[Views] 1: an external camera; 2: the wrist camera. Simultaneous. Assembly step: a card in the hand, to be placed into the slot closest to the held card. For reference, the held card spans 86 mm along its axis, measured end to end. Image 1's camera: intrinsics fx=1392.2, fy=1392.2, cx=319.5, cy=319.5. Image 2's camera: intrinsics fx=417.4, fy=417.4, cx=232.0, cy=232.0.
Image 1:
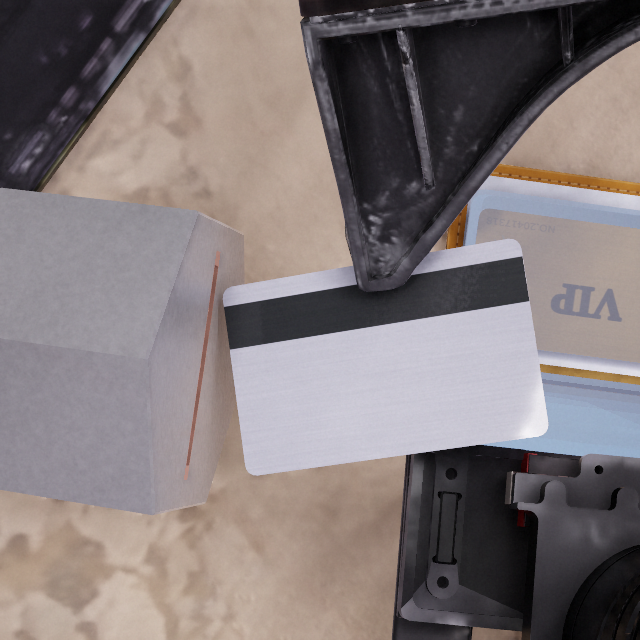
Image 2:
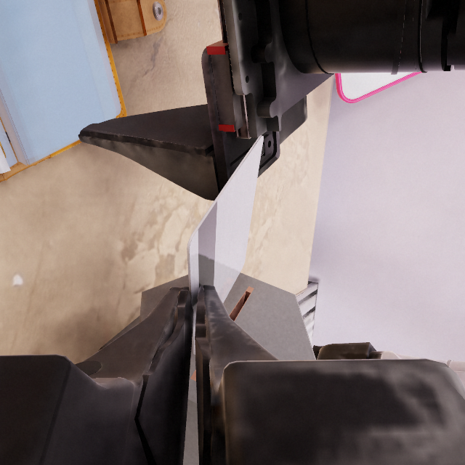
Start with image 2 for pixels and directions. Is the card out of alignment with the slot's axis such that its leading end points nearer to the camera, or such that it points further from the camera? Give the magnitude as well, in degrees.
further, 16°
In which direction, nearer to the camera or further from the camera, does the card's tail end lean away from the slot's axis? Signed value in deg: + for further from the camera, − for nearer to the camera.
-16
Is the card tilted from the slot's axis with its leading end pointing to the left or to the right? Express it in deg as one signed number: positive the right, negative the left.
+2
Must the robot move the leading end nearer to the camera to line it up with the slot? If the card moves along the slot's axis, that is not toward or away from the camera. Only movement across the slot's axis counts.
yes
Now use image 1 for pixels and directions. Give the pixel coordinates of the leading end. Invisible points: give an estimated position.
[234, 382]
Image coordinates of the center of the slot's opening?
[202, 365]
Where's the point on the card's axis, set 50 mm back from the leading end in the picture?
[406, 355]
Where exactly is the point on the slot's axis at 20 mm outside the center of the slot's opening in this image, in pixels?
[270, 375]
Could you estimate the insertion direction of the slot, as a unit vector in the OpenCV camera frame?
[-0.97, -0.13, 0.22]
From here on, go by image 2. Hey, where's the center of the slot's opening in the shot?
[225, 327]
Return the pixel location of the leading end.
[220, 306]
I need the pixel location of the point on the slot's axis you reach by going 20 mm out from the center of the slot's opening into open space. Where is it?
[231, 298]
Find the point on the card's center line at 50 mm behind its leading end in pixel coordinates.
[225, 246]
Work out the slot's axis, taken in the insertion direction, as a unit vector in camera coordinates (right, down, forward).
[-0.14, 0.79, 0.60]
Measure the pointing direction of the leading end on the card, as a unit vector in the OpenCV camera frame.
[-0.06, 0.60, 0.79]
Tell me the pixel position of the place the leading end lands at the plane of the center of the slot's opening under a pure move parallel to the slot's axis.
[218, 318]
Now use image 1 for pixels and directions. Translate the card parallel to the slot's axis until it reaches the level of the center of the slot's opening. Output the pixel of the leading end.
[206, 378]
